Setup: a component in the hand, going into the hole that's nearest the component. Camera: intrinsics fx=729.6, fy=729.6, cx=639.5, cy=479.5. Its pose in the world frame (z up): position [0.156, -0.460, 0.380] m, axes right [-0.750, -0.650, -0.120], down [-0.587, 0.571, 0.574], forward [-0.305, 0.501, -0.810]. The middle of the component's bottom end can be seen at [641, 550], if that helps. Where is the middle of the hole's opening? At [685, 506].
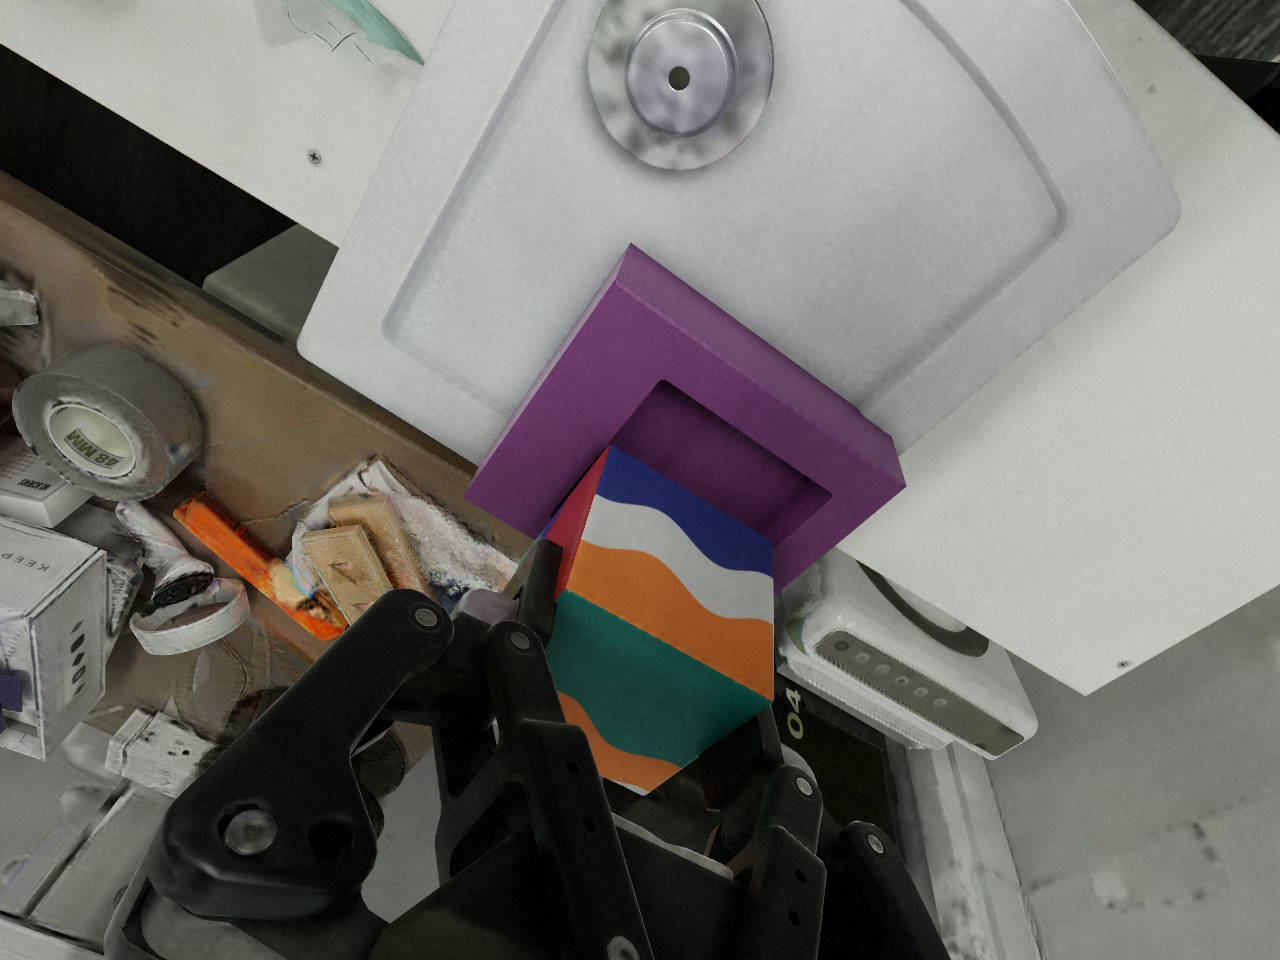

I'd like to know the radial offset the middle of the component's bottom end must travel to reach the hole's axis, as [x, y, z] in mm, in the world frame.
[-2.4, -16.0, 0.0]
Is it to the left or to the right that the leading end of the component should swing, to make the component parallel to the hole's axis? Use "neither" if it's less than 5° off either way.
neither
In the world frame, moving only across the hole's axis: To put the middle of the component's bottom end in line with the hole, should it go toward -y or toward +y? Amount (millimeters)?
-y, 16.0 mm
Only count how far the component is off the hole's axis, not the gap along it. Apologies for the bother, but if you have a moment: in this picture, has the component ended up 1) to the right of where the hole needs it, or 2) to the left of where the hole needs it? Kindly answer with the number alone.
2
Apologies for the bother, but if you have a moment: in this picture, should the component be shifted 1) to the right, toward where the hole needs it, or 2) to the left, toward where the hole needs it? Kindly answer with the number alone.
1
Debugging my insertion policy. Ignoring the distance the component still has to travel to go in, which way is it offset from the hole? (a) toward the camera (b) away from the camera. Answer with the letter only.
b
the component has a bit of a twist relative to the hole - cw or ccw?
ccw
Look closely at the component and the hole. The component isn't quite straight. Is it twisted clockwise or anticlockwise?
anticlockwise
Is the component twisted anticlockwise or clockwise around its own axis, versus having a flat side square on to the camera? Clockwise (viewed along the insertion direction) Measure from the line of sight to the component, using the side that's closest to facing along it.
clockwise
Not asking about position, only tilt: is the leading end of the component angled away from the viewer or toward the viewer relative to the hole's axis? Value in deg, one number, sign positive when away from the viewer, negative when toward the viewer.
-1.4
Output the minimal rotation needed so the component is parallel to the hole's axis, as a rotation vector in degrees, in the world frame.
[2, 0, 0]
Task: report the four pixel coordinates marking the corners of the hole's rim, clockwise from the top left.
[661, 377], [834, 495], [704, 610], [548, 516]
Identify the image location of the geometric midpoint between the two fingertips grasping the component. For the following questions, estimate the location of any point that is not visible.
[634, 614]
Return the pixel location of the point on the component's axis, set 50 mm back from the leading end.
[614, 684]
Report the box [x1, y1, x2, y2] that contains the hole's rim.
[548, 377, 834, 610]
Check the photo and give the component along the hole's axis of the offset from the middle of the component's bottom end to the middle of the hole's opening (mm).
9.8 mm
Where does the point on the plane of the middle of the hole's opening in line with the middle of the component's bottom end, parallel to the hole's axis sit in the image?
[645, 530]
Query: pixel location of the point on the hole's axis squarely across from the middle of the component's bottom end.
[683, 526]
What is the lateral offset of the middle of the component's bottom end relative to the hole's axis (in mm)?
16.2 mm
